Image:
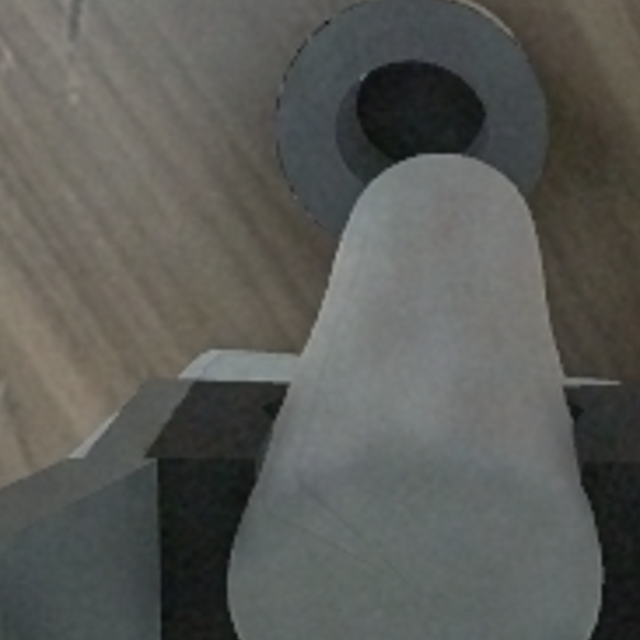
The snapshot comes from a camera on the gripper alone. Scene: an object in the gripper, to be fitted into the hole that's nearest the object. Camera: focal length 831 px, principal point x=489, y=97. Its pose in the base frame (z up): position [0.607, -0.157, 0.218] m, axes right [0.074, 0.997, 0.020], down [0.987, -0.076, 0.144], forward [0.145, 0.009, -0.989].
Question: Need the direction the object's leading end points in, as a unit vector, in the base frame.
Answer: [-0.08, 0.00, -1.00]
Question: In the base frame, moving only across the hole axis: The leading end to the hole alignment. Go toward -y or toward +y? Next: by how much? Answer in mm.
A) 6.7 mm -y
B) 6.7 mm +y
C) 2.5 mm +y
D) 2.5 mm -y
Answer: A
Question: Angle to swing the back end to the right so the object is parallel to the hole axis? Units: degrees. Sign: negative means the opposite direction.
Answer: -0.6
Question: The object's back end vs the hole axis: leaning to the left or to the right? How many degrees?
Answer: right, 0.6°
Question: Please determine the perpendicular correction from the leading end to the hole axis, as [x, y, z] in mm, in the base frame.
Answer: [-11.8, -6.7, 0.0]
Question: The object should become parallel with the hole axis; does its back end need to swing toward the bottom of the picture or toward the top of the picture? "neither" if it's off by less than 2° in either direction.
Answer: up
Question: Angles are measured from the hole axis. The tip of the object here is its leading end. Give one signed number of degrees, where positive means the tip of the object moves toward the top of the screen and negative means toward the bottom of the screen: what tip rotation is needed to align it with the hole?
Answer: -4.8
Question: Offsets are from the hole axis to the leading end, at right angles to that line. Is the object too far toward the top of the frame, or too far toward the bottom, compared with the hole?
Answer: Too far toward the bottom
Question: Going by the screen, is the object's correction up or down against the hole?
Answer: The correction is up on the screen.
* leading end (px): x=442, y=230
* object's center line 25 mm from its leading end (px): x=437, y=295
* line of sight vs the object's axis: 22.1°
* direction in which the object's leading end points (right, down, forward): [-0.03, -0.23, 0.97]
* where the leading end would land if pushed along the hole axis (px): x=447, y=182
